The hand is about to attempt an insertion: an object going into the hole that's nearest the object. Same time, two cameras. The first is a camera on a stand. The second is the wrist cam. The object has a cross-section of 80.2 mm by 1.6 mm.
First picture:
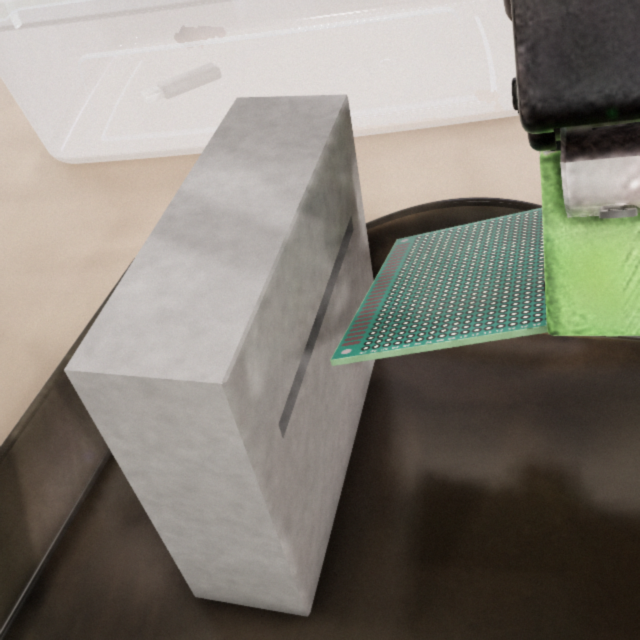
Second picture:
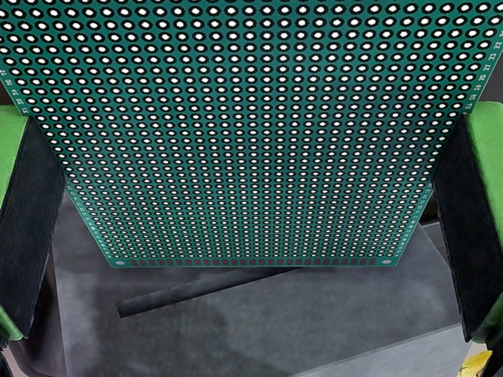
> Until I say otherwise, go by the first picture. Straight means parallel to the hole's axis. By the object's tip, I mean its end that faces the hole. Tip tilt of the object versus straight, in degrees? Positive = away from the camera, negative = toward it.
+7°

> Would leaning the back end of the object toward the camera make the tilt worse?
Yes

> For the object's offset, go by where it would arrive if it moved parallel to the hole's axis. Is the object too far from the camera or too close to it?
Too close to the camera, by 3 mm.

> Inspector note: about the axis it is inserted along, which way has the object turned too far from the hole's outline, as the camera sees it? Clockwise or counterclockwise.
clockwise

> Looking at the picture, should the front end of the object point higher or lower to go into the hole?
higher

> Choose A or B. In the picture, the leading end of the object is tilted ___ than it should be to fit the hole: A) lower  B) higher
A

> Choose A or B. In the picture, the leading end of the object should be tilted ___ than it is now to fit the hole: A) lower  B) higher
B

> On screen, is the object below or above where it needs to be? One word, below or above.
above
